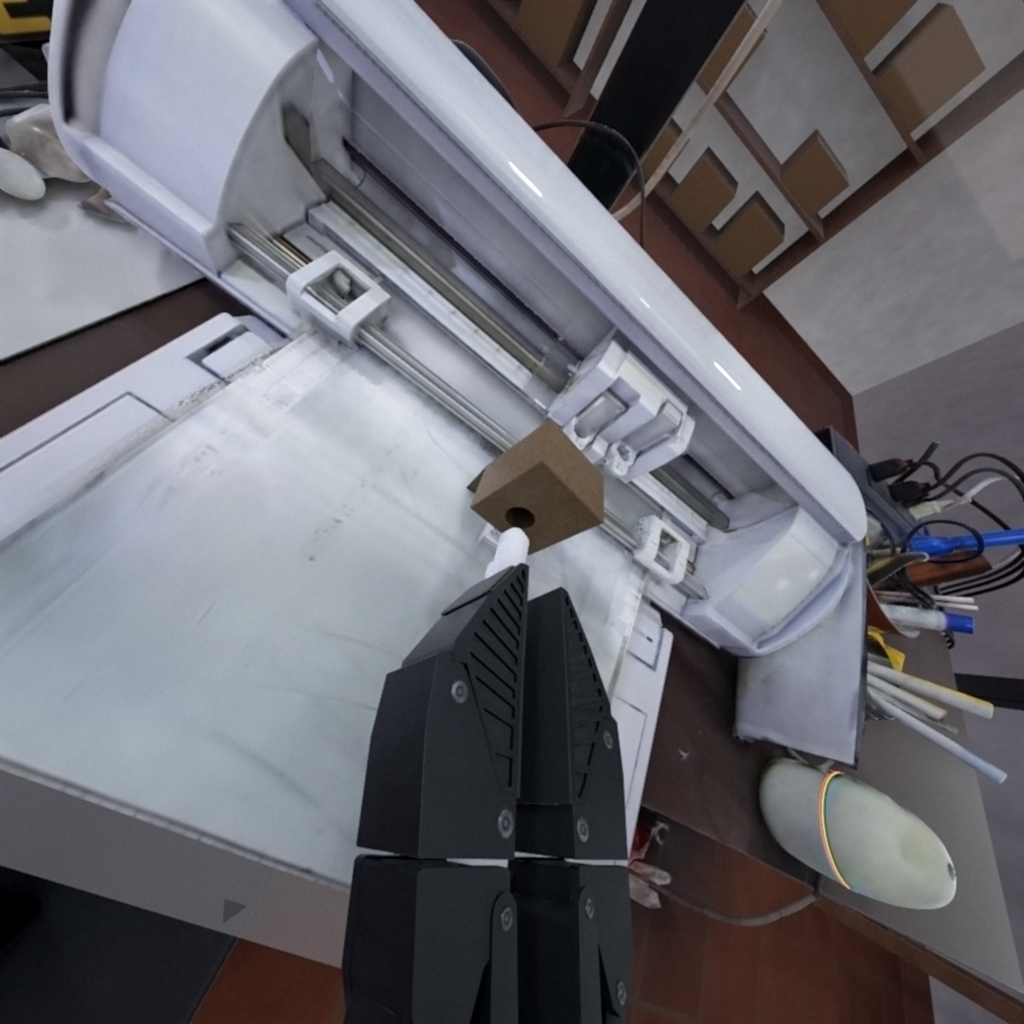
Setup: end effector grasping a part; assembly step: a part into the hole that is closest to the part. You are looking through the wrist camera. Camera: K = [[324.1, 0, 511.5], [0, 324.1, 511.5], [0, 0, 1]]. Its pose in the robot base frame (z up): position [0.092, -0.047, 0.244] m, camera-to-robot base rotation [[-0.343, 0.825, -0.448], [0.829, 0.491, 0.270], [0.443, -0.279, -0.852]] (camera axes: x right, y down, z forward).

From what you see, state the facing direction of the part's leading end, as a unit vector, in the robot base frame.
[-0.98, -0.07, -0.20]
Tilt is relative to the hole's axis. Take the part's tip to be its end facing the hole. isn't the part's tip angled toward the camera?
yes
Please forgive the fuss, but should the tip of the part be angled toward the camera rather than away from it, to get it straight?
No
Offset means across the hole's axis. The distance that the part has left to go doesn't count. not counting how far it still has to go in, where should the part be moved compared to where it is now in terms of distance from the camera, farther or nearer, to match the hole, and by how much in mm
farther, 6.2 mm
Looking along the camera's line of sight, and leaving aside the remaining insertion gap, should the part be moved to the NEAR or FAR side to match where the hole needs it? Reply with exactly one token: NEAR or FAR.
FAR
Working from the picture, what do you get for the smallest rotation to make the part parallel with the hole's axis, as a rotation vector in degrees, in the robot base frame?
[1, -7, -4]
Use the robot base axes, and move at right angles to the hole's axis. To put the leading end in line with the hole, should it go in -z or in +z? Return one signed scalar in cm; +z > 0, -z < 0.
-0.53
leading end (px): (516, 531)
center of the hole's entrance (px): (520, 518)
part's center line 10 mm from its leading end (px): (512, 548)
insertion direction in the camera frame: [0.19, -0.70, 0.69]
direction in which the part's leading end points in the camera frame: [0.19, -0.79, 0.59]
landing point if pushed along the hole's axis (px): (521, 510)
